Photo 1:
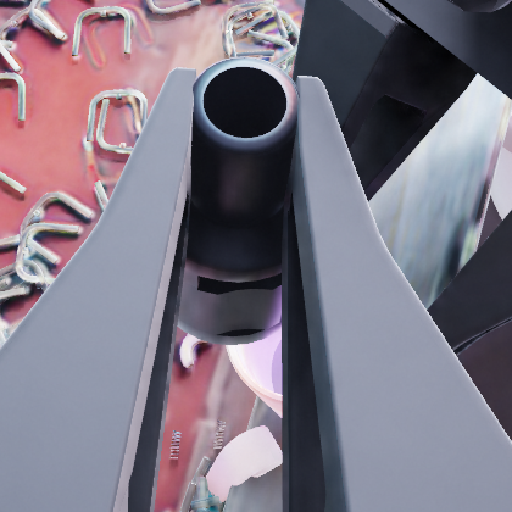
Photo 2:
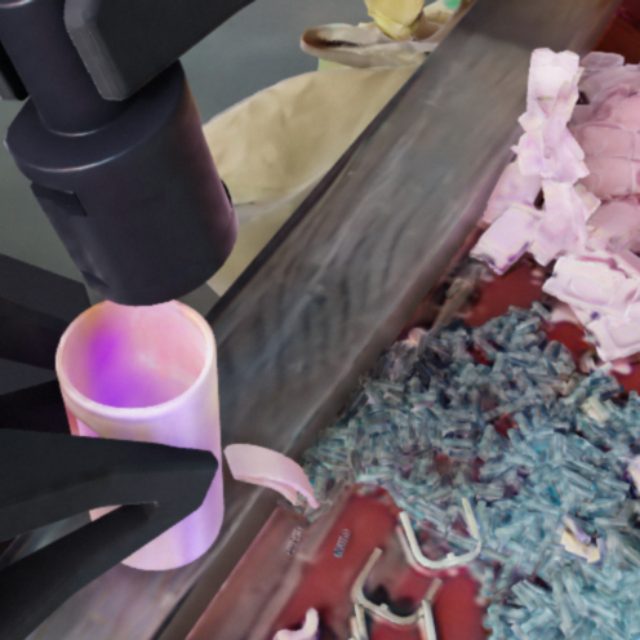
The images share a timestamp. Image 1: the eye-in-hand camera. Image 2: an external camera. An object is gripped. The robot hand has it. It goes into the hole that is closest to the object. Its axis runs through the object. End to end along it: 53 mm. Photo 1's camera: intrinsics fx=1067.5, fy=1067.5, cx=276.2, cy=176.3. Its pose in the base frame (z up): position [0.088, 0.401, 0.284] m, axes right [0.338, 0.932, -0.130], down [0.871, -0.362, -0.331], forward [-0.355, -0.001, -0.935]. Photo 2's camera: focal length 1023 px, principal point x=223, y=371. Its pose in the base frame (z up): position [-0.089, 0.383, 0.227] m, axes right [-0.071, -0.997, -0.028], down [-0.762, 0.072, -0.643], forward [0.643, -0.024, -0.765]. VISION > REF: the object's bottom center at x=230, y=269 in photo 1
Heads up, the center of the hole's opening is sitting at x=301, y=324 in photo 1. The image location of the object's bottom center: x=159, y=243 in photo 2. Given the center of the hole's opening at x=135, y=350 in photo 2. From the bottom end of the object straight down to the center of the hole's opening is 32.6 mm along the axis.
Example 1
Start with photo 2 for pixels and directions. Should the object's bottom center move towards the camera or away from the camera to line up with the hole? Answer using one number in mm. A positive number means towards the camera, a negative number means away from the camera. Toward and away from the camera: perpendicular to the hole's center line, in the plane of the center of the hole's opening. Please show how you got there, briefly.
Photo 2: bottom at x=159, y=243, hole at x=135, y=350
Photo 1: bottom at x=230, y=269, hole at x=301, y=324
Let g be the gap along the axis, d the offset away from photo 2's camera, and s the offset to the right in photo 2
s ≈ 6.4 mm
In photo 2 it looks 17.0 mm out along the axis: 0.67 g + 0.75 d - 0.02 s = 17.0
In photo 1 it looks 13.7 mm out along the axis: 0.23 g - 0.97 d + 0.06 s = 13.7
Solving: g = 32.3 mm, d = -6.1 mm
So: -6.1
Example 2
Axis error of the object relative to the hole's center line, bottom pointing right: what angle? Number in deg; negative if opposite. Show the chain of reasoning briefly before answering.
Bottom at x=159, y=243
30 mm back along its center line: x=93, y=105
If it were straight, that would be at x=143, y=86
The difference has a component of 51.5 px left
At about 7.08 px/mm, that's 51.5 / 7.08 = 7.3 mm
Its upper end leans asin(7.3 / 30) = 14° that way, so its bottom points right
So: 14
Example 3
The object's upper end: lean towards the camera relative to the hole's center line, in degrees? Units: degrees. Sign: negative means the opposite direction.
3
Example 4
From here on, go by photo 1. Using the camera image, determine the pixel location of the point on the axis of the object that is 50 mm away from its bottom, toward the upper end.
x=244, y=113
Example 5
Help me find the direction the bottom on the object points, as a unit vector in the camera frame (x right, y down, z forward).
[-0.07, 0.47, 0.88]
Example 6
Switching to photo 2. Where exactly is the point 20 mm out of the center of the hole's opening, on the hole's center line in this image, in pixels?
x=125, y=276
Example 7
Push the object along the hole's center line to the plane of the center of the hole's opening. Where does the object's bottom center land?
x=172, y=370
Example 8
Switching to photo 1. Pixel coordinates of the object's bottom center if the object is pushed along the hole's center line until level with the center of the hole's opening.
x=259, y=310
